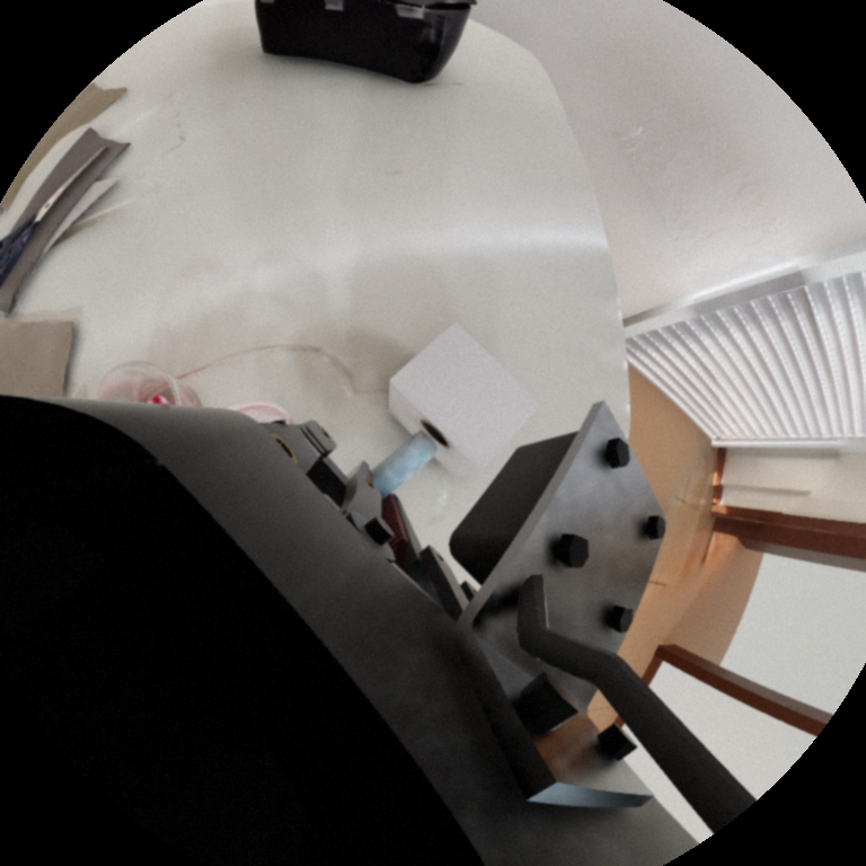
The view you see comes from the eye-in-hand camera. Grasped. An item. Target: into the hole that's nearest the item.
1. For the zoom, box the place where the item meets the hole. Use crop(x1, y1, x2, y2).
crop(340, 400, 470, 530)
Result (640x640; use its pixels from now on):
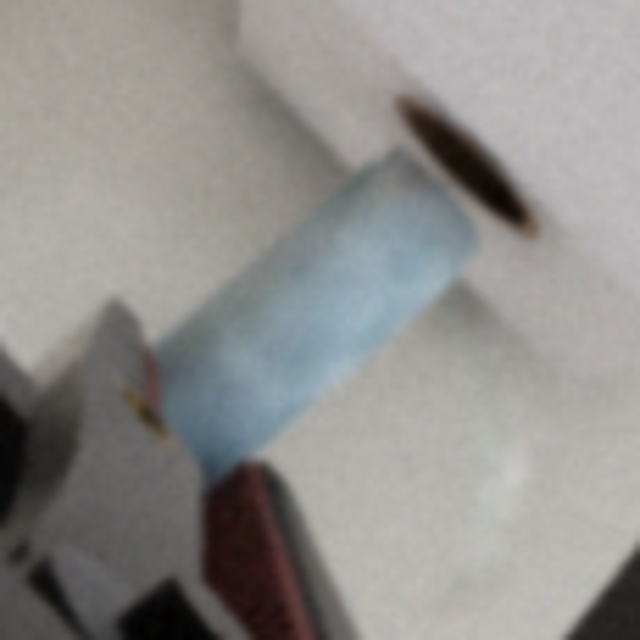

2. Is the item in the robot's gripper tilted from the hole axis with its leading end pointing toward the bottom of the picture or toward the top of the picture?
Down

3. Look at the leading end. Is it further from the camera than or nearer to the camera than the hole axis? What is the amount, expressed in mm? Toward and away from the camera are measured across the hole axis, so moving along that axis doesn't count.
Can't tell exactly from this view: somewhere between 2.0 mm further and 13.0 mm further. I'd look again from closer, or from another side.
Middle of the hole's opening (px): (467, 167)
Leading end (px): (443, 192)
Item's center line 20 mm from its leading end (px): (302, 314)
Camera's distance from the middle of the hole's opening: 17.4 cm
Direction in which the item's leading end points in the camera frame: [0.75, -0.65, 0.15]
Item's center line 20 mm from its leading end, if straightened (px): (311, 322)
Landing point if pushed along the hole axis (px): (459, 176)
